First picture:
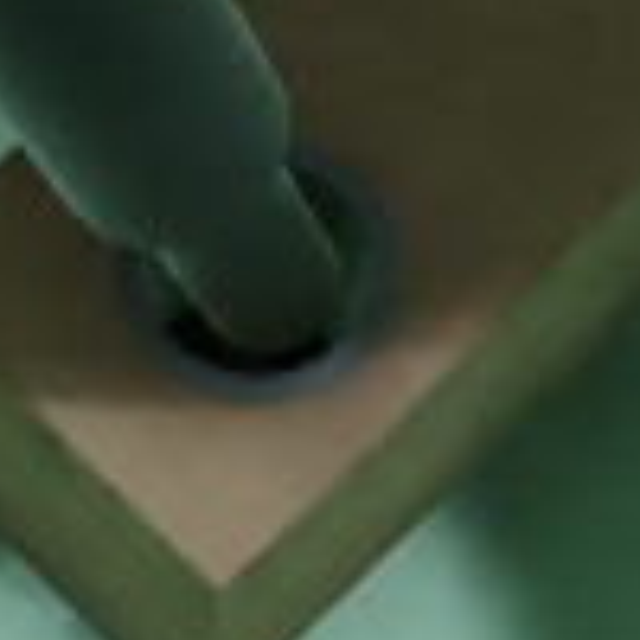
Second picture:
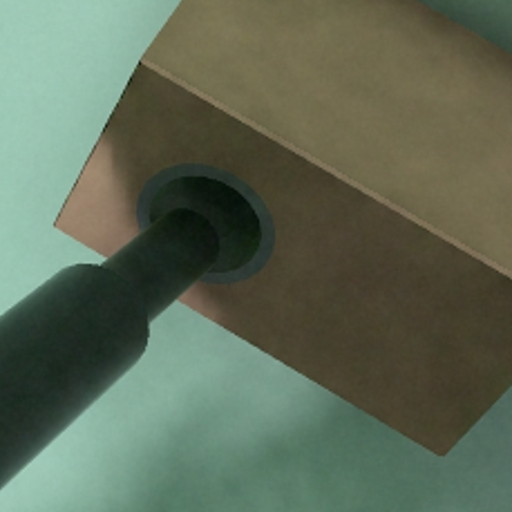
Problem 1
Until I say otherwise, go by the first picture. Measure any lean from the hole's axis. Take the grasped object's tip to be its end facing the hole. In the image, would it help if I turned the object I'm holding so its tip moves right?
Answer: No
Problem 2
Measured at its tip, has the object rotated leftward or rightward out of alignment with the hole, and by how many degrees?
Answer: Rightward, 15°
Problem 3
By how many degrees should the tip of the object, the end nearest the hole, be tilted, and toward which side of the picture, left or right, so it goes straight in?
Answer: 15° to the left
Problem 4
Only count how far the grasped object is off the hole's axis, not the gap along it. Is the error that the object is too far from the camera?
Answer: No
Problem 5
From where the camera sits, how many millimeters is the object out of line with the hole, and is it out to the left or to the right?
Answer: 1 mm, to the right
